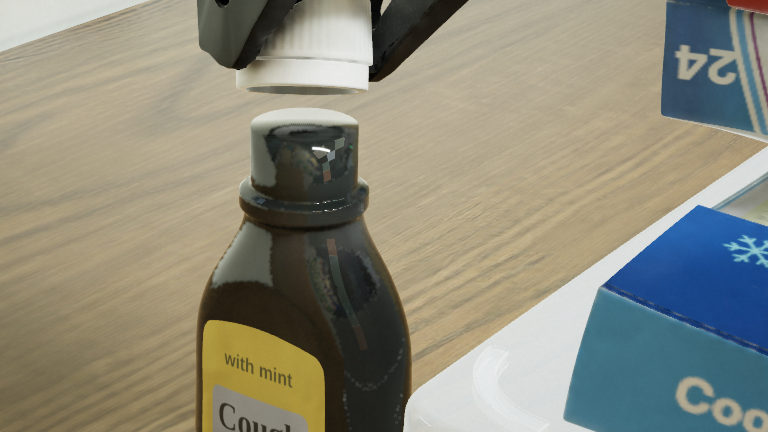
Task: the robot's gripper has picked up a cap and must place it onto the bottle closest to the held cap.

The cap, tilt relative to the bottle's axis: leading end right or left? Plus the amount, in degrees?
left, 1 degree
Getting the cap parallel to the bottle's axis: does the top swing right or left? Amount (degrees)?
left, 1 degree
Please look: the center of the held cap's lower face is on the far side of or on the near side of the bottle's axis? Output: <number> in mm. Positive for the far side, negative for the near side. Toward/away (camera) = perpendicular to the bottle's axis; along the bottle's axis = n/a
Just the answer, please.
-0.8
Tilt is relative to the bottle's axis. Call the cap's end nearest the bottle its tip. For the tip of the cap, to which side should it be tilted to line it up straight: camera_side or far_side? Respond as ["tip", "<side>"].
["tip", "far_side"]
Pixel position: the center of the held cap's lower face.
(302,90)
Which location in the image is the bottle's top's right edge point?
(359,125)
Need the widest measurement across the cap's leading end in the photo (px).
132 px
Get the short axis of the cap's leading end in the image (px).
10 px
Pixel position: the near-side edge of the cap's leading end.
(302,85)
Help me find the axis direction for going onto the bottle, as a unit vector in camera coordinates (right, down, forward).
[-0.02, 0.93, 0.37]
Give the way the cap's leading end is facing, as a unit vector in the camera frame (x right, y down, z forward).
[-0.03, 1.00, -0.02]
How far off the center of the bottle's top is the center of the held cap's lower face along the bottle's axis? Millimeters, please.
8.2 mm
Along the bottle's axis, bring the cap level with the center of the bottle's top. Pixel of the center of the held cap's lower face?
(301,126)
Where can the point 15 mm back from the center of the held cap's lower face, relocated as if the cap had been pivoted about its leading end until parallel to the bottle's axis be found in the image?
(302,24)
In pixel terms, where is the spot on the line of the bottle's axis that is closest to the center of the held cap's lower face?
(304,89)
